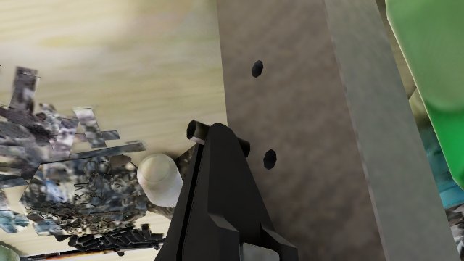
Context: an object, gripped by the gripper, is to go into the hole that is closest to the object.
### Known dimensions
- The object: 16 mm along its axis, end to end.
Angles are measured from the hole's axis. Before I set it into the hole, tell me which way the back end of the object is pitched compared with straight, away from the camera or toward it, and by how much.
Away from the camera by 5°
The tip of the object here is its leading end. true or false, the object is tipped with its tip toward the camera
true
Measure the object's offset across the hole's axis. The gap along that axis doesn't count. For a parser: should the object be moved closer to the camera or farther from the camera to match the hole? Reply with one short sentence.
It should be moved farther from the camera.
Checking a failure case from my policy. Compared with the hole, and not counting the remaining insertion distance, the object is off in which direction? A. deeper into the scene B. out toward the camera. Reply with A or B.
B
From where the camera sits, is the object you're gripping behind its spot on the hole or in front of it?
In front
